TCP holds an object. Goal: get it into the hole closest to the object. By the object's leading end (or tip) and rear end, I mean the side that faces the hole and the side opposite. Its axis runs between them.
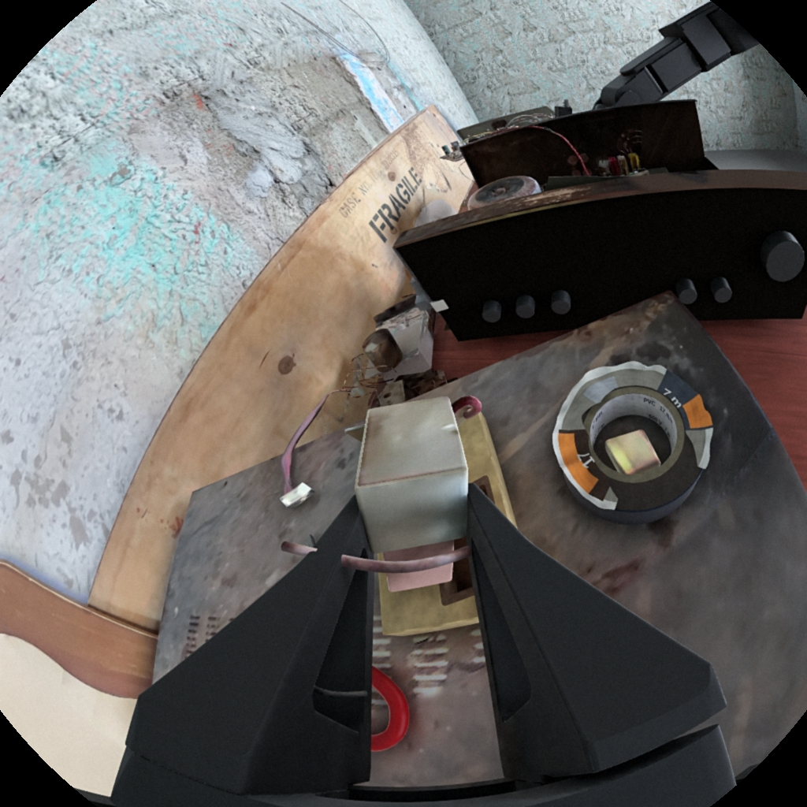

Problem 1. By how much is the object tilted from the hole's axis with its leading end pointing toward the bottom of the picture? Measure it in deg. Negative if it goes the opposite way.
21.4
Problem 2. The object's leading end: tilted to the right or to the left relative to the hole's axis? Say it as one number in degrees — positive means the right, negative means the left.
-21.0
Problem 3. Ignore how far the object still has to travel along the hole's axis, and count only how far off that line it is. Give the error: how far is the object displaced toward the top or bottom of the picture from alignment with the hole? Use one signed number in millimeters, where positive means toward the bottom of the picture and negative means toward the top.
+3.0 mm
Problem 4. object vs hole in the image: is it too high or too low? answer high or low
low
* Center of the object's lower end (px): (419, 547)
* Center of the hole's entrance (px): (466, 538)
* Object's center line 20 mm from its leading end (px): (413, 509)
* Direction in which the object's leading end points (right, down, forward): [0.12, 0.88, 0.47]
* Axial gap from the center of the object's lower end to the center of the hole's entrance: 9.8 mm
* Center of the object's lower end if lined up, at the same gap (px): (456, 532)
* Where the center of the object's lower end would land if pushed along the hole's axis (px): (430, 553)
